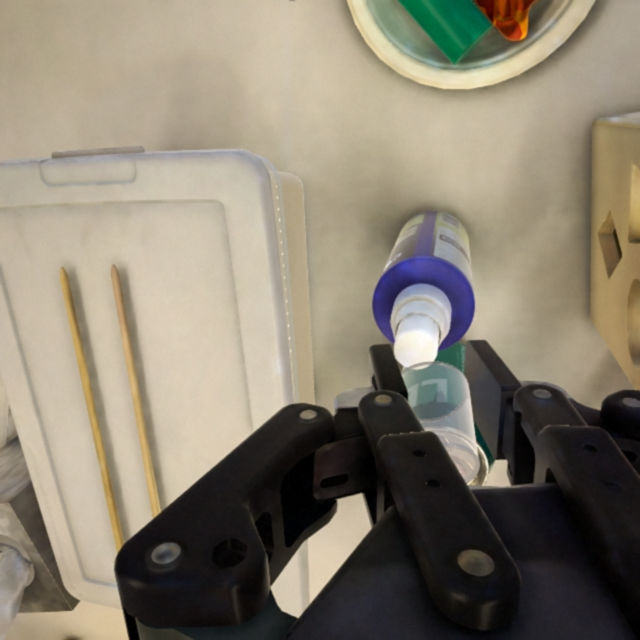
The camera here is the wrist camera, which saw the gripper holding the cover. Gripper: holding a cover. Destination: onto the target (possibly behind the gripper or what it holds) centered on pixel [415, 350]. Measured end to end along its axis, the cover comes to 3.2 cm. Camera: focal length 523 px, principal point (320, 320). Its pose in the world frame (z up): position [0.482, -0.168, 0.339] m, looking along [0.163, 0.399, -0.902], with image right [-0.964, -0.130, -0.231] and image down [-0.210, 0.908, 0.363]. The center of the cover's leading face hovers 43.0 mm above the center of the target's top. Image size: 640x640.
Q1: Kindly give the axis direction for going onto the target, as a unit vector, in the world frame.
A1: [0.00, 0.00, -1.00]
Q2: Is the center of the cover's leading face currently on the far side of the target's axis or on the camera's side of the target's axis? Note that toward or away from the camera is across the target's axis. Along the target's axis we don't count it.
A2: Camera's side
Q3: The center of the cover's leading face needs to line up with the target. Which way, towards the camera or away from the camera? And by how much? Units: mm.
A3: Away, 6 mm
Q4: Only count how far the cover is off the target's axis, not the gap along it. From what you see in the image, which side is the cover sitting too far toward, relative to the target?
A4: The right
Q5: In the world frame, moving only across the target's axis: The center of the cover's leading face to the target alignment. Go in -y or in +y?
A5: +y
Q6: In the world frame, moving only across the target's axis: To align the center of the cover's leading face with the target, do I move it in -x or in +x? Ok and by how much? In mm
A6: +x, 6 mm
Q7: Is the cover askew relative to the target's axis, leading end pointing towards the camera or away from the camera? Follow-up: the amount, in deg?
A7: Towards, 12°
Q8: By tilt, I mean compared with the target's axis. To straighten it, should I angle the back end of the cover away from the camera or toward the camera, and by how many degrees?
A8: Toward the camera, 12 degrees
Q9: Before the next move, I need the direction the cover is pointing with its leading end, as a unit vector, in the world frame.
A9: [0.23, -0.18, -0.96]
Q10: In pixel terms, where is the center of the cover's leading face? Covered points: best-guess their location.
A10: (428, 392)
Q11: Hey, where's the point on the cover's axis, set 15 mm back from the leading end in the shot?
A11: (435, 425)
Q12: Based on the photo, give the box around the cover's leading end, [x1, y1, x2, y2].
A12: [388, 360, 468, 420]
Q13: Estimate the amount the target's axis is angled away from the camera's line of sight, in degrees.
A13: 25°
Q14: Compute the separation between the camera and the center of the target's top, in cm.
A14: 21.6 cm
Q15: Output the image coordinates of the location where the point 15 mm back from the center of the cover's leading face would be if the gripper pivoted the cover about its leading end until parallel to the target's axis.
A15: (425, 416)
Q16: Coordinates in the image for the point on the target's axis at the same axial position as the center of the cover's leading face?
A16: (406, 404)
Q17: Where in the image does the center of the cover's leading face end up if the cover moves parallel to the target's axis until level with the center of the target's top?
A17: (433, 339)
